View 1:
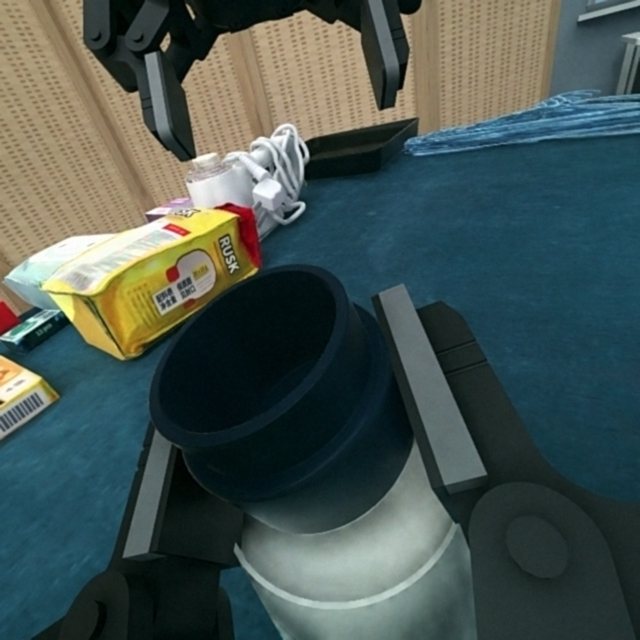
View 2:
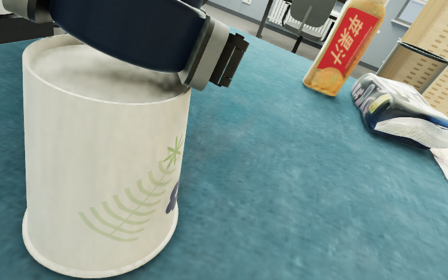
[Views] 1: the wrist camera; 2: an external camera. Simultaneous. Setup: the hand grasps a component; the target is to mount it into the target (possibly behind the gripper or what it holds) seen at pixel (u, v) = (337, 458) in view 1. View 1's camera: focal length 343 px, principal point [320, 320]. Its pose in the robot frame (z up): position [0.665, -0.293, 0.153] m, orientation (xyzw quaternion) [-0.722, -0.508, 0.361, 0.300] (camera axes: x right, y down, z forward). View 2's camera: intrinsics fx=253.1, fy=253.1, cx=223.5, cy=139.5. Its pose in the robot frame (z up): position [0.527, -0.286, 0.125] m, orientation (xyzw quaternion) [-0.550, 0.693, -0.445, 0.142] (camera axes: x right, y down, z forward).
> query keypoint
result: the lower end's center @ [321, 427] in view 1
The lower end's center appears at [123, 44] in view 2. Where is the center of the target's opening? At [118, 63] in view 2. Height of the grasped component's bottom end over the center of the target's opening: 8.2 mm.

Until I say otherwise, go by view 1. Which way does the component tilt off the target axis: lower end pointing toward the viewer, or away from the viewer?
away
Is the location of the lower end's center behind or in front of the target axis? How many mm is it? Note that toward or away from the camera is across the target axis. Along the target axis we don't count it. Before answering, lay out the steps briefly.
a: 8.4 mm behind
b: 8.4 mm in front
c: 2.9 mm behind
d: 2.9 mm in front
View 1: lower end at [321, 427], target at [337, 458]
View 2: lower end at [123, 44], target at [118, 63]
Let g be the gap along the axis, d the offset away from view 1's camera, and s the offset to the right in view 1
s ≈ -1.0 mm
In view 1 it looks 7.0 mm out along the axis: 0.56 g + 0.83 d + 0.01 s = 7.0
In view 2 it looks 6.4 mm out along the axis: 0.91 g - 0.4 d - 0.05 s = 6.4
Solving: g = 8.2 mm, d = 2.9 mm
Answer: c
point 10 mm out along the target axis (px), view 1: [327, 431]
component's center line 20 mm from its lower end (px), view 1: [276, 375]
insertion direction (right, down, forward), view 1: [0.22, 0.80, 0.56]
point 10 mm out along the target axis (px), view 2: [119, 35]
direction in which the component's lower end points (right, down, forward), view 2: [-0.46, 0.80, 0.38]
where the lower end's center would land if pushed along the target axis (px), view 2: [121, 67]
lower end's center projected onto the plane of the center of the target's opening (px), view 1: [329, 449]
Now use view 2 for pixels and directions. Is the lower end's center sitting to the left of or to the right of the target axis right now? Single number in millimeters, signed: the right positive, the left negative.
1.3
